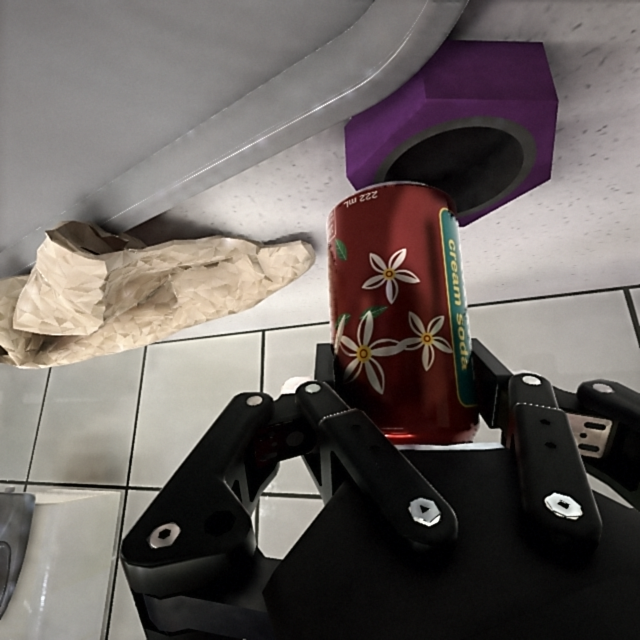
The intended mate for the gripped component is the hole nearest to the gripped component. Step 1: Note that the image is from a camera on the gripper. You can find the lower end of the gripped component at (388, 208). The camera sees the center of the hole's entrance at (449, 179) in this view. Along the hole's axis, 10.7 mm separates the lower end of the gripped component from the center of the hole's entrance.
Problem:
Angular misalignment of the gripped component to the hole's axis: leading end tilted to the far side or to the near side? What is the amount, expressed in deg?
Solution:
6 deg to the near side
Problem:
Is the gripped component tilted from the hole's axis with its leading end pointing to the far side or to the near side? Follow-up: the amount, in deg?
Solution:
6 deg to the near side
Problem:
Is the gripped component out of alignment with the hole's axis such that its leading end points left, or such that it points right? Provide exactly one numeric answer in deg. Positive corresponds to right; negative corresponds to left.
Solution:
+1
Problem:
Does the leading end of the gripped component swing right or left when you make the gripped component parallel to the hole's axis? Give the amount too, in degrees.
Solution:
1 deg left
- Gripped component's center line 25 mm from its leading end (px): (392, 260)
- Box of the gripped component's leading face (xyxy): [335, 178, 443, 231]
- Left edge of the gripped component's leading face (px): (337, 217)
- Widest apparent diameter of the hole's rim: 145 px
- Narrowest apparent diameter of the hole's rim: 82 px
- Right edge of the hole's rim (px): (522, 164)
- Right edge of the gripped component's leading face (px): (444, 199)
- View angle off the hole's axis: 54 deg
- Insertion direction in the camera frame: [-0.01, -0.95, 0.30]
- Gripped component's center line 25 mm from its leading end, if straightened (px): (392, 258)
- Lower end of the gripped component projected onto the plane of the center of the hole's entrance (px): (386, 189)
